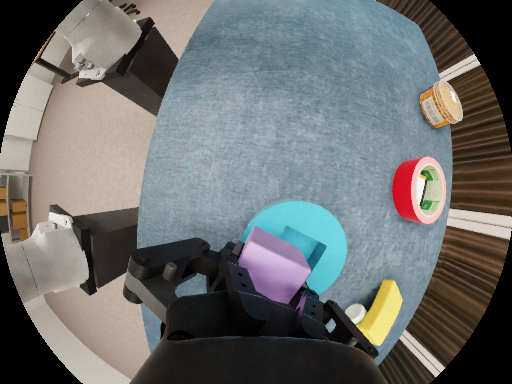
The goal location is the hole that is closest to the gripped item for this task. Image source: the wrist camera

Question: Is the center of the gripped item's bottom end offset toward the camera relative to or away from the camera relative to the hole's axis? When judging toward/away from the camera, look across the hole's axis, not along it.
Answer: toward
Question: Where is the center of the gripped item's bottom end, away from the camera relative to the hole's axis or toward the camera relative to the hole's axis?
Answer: toward
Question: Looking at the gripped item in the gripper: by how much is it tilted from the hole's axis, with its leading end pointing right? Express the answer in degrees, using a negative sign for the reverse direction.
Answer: 0
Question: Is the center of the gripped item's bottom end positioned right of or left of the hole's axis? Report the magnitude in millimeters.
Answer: 31.1 mm left
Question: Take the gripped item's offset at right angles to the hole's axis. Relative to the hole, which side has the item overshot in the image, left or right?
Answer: Left
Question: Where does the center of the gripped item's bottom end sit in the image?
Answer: (264, 259)
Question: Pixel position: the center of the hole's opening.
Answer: (294, 257)
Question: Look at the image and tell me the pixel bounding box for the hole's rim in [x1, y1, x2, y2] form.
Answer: [260, 224, 327, 286]
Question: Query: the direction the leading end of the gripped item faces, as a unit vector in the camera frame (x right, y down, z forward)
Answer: [0.05, -0.02, 1.00]
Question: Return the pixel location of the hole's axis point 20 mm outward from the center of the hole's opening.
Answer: (297, 265)
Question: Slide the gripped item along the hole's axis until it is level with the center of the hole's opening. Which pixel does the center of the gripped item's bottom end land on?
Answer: (264, 251)
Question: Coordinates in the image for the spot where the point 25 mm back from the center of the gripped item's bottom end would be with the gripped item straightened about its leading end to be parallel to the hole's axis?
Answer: (264, 270)
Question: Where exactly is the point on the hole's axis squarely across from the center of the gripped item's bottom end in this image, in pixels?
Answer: (298, 265)
